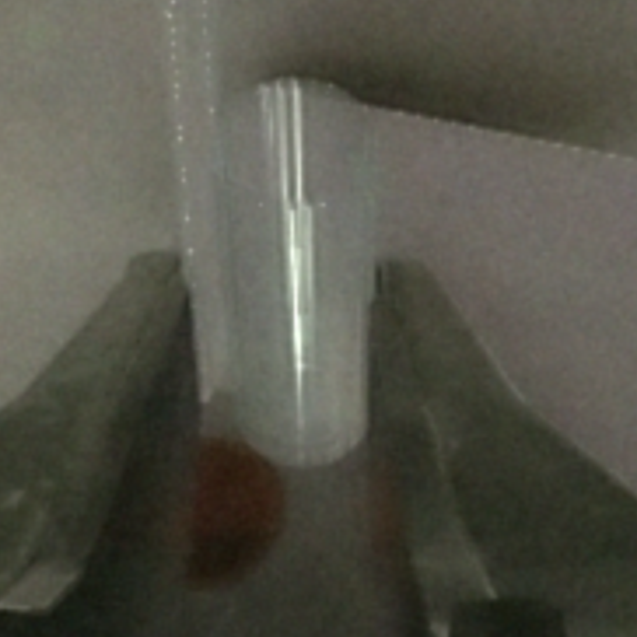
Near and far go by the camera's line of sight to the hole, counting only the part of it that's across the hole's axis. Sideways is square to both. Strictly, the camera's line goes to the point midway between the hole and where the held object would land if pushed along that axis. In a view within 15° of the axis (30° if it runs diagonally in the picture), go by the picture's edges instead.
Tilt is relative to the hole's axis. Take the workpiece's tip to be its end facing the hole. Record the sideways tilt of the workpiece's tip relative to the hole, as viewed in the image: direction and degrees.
Left, 9.1°

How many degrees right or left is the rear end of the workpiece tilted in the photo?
9.1° right.

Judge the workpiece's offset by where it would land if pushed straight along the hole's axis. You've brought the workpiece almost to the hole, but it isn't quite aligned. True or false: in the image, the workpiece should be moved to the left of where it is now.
True

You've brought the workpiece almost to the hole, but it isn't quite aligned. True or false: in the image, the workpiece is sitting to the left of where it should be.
False

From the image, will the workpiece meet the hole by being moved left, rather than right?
Yes
